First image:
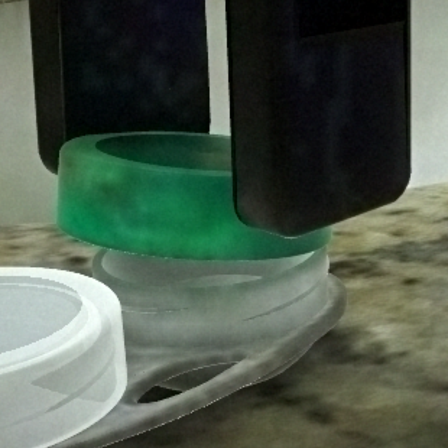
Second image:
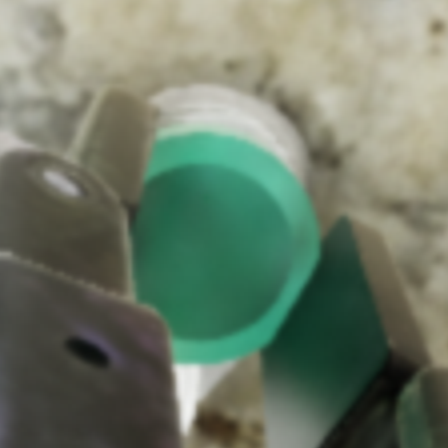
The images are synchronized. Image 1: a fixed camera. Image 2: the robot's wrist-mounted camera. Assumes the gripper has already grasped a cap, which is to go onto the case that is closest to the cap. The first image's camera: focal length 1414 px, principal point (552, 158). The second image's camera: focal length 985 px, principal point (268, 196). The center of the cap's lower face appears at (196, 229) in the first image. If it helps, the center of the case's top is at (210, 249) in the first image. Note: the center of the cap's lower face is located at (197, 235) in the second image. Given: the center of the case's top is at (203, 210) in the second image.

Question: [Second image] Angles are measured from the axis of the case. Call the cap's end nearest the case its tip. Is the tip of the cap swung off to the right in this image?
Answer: No.
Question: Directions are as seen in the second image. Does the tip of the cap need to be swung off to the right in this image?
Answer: Yes.
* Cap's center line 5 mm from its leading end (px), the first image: (200, 186)
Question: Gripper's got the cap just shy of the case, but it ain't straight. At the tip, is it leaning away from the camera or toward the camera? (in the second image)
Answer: Away
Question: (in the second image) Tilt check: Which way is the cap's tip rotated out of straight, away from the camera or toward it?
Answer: The tip is rotated 9° away from the camera.
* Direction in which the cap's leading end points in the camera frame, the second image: [-0.12, -0.23, 0.97]
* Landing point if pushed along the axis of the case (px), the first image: (198, 256)
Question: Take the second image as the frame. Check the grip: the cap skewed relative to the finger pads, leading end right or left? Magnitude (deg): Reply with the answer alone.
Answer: 0°
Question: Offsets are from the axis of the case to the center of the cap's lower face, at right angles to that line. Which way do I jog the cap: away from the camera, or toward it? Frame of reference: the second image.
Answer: toward
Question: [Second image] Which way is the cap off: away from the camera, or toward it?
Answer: away
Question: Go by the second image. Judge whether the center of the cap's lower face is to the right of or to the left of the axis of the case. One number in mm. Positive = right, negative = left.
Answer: -0.3
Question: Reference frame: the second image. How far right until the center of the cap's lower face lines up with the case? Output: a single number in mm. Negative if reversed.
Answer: 0.3
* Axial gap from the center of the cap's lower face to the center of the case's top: 3.3 mm
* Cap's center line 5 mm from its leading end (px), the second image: (199, 245)
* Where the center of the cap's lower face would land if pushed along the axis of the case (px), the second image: (198, 225)
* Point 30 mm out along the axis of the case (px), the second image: (189, 312)
